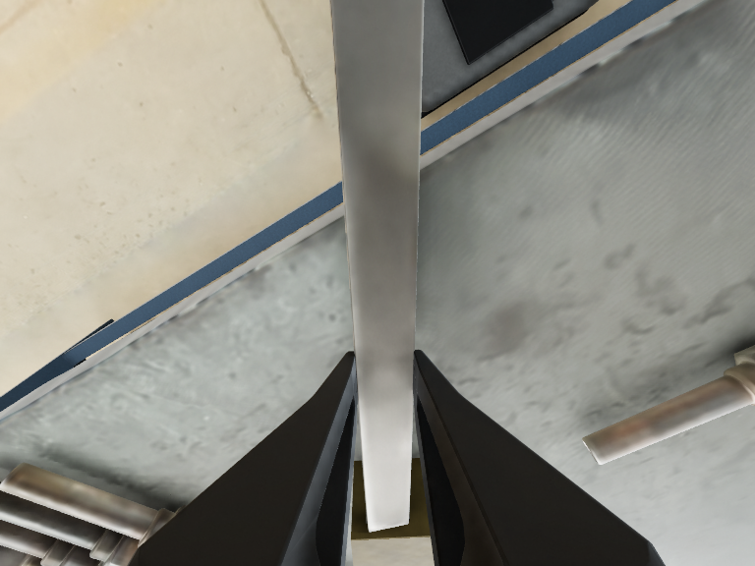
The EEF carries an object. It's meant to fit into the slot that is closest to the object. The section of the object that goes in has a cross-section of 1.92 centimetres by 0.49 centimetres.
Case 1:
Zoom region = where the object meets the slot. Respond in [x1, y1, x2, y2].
[290, 396, 460, 566]
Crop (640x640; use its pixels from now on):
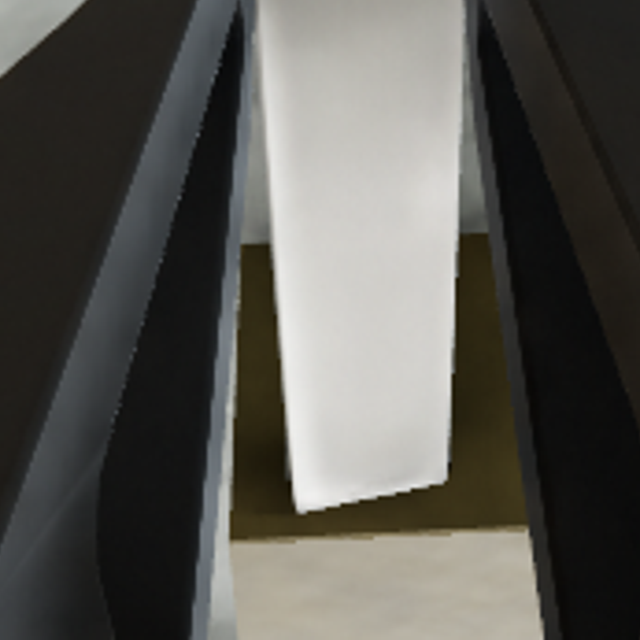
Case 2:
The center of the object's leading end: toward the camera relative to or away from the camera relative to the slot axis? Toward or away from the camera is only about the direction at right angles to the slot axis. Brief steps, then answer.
Leading end at (368, 478), slot at (367, 448)
Gap along the axis ≈ 0.0 mm
Pushed straight in, it lands at (368, 478)
Its miss has a component of 30.2 px toward the camera
Scale that way ≈ 8.74 px/mm
Offset = 30.2 / 8.74 = 3.5 mm
=> toward
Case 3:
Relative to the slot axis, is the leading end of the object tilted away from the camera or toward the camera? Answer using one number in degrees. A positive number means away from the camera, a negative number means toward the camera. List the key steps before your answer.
If it were straight, the object would be seen about 28° from end-on
It's seen about 28° from end-on
Its rear end leans 28 - 28 = 0°
=> 0
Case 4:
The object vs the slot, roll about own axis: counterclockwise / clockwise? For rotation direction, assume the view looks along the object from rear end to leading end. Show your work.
Across its leading end, its midline runs from (292, 494) to (442, 462)
Matched to the slot, that would run from (292, 481) to (444, 474)
So it's rolled about 8° counterclockwise
=> counterclockwise
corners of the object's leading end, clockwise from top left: (290, 472), (437, 441), (448, 483), (295, 516)
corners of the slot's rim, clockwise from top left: (285, 424), (446, 416), (452, 472), (285, 480)
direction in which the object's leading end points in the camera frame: [0.03, 0.91, 0.41]
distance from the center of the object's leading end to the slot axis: 3.5 mm
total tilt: 0°
